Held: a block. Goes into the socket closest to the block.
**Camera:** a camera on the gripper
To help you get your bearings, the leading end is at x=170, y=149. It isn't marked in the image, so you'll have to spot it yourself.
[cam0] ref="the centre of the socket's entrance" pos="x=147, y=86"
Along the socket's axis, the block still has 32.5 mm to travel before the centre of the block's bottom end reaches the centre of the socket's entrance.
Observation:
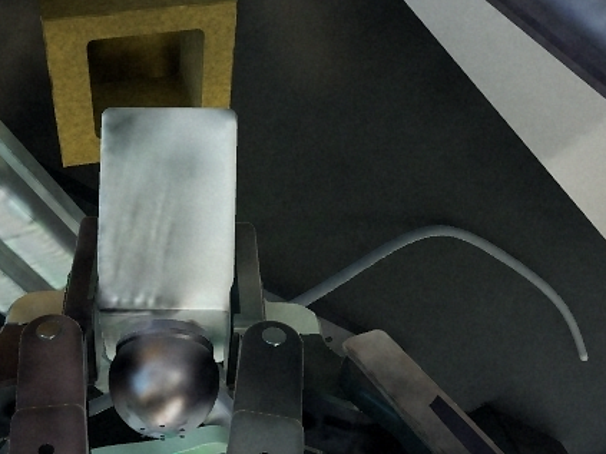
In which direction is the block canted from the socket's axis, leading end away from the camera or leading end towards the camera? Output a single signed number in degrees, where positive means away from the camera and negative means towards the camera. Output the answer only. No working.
-8
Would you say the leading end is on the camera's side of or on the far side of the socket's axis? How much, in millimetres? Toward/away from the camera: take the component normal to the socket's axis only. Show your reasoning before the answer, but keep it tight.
Leading end at x=170, y=149, socket at x=147, y=86
Gap along the axis ≈ 32.5 mm
Pushed straight in, it lands at x=148, y=86
Its miss has a component of 0.4 px away from the camera
Scale that way ≈ 2.73 px/mm
Offset = 0.4 / 2.73 = 0.1 mm
Final answer: far side, 0.1 mm
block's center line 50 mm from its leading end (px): x=165, y=311
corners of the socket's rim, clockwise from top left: x=85, y=40, x=204, y=28, x=200, y=126, x=95, y=139
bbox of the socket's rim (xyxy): [85, 28, 204, 139]
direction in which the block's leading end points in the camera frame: [0.02, -0.83, 0.55]
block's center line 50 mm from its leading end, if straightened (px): x=215, y=284
